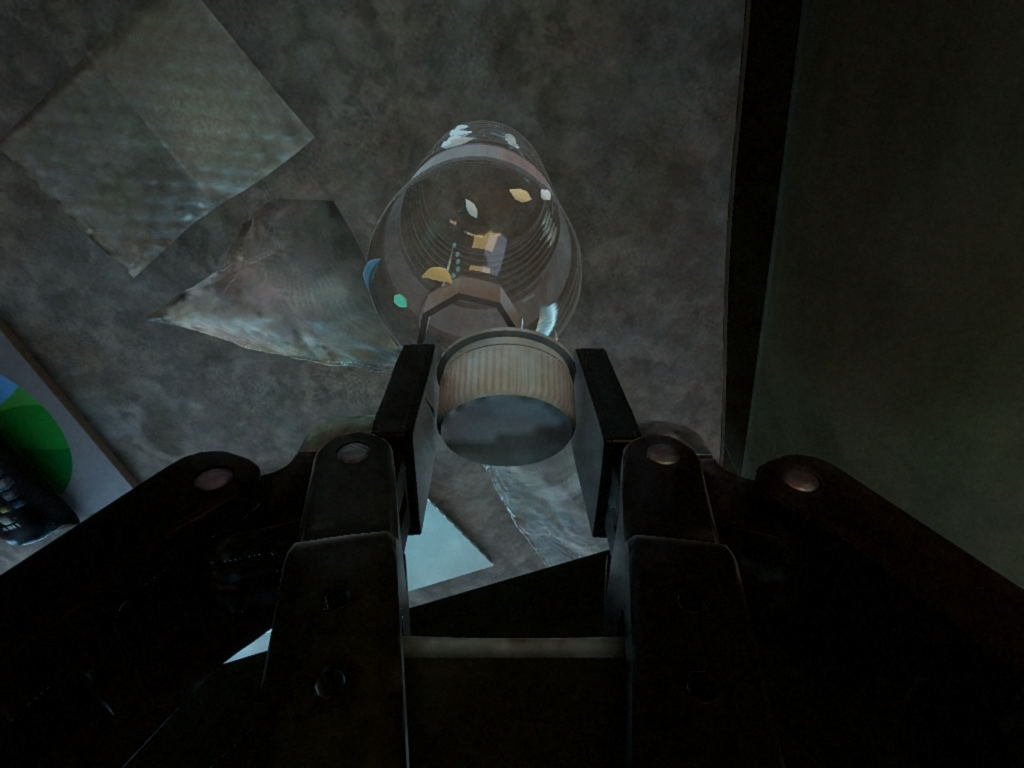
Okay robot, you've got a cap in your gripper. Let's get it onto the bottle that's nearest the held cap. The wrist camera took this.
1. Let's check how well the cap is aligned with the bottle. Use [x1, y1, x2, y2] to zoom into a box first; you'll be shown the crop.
[400, 160, 720, 480]
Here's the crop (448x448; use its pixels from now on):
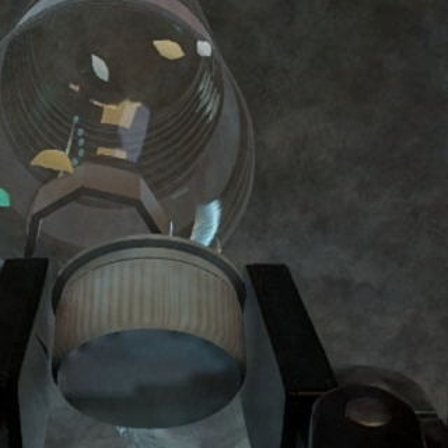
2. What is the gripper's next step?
Tilt the cap's rear end 22° to the near side, pivoting on its leading end. Move the cap 8.9 mm left and 3.4 mm to the near side. Then push it straight on.
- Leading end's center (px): [149, 300]
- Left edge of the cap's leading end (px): [51, 296]
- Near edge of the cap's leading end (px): [155, 232]
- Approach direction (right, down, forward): [-0.02, -0.50, 0.87]
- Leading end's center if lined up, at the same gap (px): [93, 278]
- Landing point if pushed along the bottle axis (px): [148, 277]
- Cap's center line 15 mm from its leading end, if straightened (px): [150, 351]
